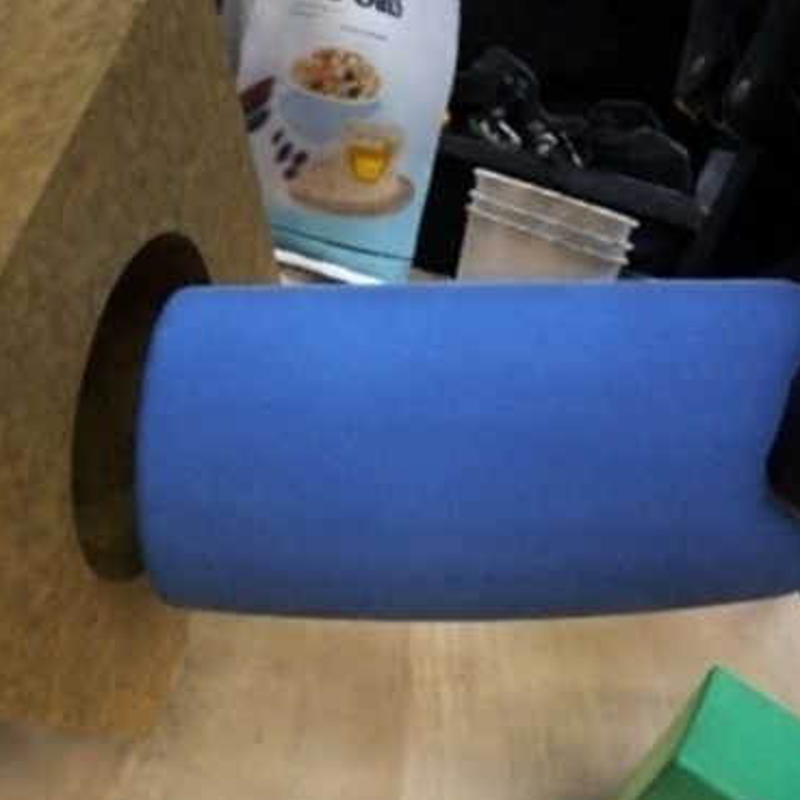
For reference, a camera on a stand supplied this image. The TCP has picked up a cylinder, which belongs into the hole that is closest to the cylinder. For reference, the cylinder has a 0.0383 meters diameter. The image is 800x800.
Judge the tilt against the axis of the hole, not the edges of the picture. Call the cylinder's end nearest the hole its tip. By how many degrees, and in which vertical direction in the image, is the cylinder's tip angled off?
8° down

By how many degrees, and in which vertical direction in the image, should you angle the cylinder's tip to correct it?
8° up

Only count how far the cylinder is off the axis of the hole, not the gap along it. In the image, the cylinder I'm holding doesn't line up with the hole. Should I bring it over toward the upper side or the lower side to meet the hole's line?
upper

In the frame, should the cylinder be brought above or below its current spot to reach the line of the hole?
Above

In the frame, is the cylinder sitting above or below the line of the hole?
Below

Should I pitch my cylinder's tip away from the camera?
Yes.
